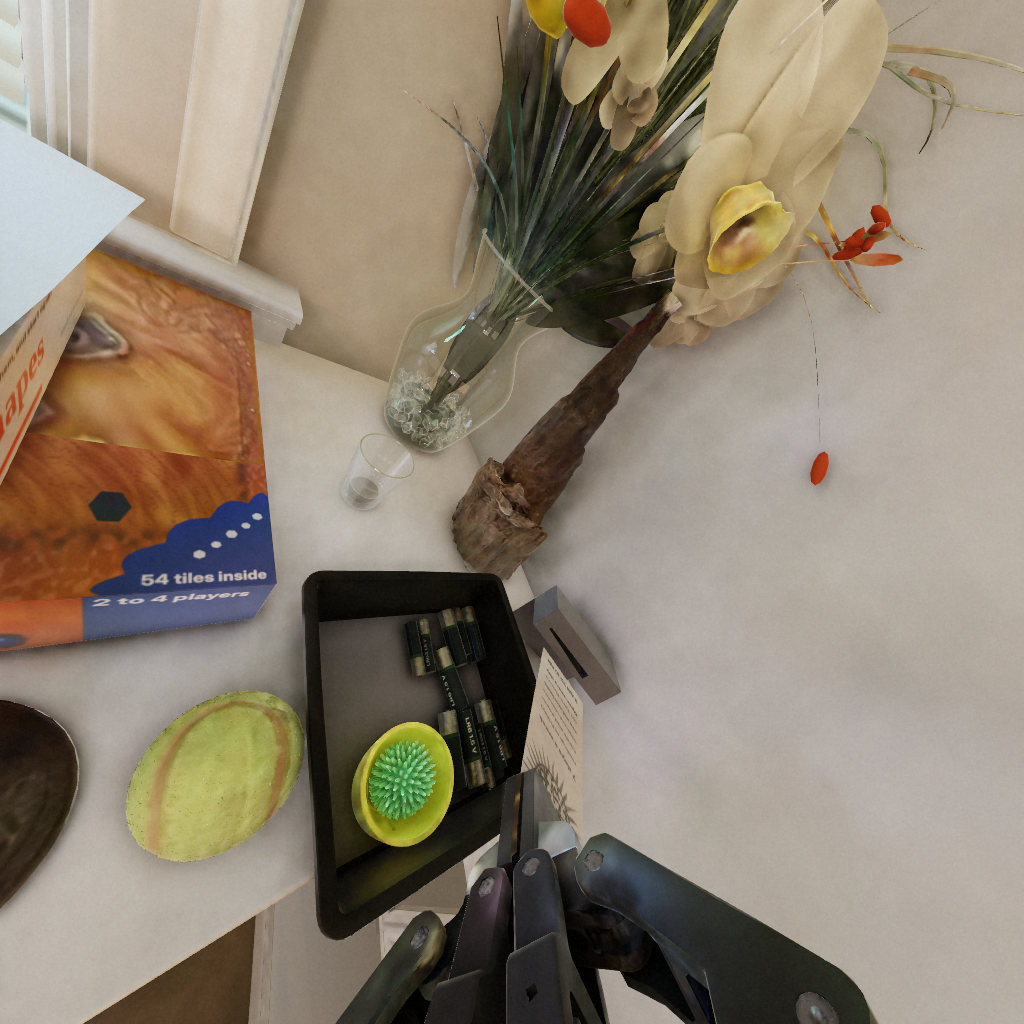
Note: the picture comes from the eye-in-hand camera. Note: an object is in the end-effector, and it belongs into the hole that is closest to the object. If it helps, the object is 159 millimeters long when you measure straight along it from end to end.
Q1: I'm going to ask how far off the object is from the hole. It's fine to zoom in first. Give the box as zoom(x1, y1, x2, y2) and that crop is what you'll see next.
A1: zoom(360, 480, 790, 910)
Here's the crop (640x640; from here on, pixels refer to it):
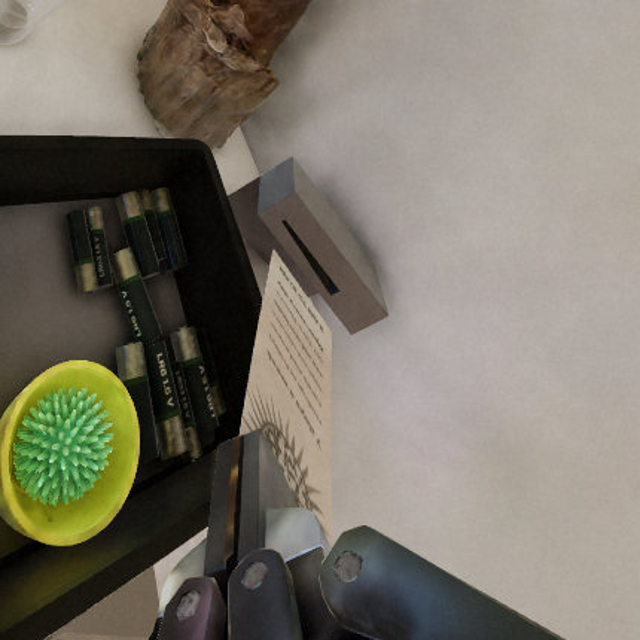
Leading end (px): (302, 290)
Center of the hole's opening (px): (311, 256)
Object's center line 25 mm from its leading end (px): (300, 312)
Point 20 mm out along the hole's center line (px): (313, 278)
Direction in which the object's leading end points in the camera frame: [0.17, 0.01, 0.99]
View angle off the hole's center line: 35 degrees
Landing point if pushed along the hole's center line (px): (300, 253)
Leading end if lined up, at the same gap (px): (314, 293)
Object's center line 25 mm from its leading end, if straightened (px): (304, 324)

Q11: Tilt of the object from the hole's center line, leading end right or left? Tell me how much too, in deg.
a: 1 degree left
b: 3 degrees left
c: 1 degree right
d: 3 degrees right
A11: d

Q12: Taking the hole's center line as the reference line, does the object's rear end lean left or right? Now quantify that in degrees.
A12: 3 degrees left

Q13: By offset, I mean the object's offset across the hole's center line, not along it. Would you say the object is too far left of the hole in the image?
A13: Yes

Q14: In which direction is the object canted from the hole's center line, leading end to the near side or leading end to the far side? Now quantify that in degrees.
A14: 15 degrees to the far side

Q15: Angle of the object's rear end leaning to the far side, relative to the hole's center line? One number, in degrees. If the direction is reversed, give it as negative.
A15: -15
